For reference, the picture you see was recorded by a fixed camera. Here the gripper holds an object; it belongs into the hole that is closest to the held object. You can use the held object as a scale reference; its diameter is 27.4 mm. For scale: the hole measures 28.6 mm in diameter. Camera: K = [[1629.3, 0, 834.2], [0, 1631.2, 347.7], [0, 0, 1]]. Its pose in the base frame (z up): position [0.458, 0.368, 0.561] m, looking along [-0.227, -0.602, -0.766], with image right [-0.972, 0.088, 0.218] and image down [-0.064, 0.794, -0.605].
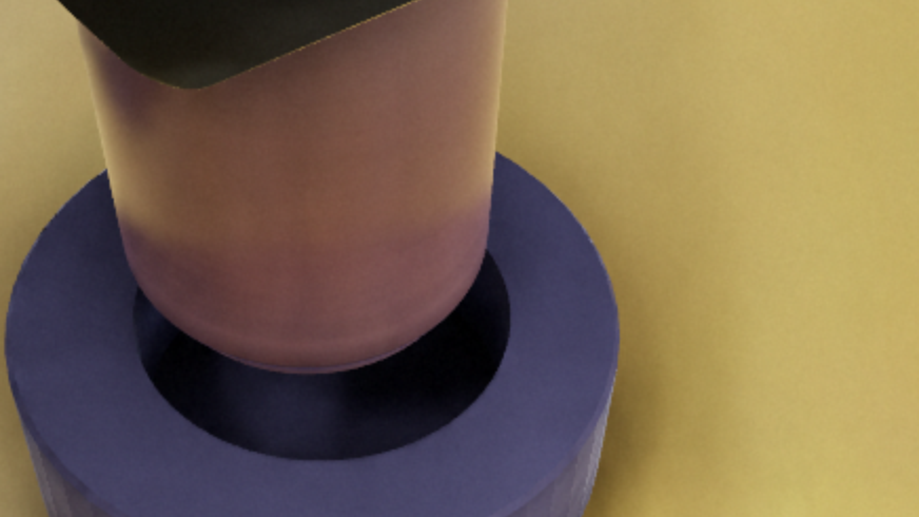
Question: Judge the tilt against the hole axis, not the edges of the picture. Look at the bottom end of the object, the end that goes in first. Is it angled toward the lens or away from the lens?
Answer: away
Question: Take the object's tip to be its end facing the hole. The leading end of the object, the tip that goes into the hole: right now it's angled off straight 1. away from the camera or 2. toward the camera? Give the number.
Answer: 1
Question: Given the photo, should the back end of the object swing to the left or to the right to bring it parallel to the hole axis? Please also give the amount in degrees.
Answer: 1° right
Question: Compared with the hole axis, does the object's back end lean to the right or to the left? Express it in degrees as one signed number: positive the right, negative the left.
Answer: -1
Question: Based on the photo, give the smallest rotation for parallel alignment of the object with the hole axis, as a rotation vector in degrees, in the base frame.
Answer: [4, 0, 0]
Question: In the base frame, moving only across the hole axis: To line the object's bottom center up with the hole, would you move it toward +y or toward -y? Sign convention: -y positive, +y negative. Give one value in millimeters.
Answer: -5.2
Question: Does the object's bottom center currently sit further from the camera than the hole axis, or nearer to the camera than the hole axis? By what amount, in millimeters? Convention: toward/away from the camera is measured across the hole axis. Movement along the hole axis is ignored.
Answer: 5.4 mm further
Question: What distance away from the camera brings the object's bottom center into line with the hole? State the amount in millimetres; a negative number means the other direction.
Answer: -5.4
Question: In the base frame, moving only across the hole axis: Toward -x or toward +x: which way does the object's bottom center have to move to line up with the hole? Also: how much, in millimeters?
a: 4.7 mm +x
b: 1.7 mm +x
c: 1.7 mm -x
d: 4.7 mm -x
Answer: c
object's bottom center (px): (312, 250)
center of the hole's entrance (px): (327, 310)
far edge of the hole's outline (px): (322, 177)
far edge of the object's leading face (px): (308, 133)
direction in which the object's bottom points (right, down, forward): [-0.22, 0.55, 0.80]
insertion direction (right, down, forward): [-0.22, 0.60, 0.77]
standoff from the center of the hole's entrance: 1.0 mm
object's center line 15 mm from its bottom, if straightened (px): (306, 118)
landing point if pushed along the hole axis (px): (312, 258)
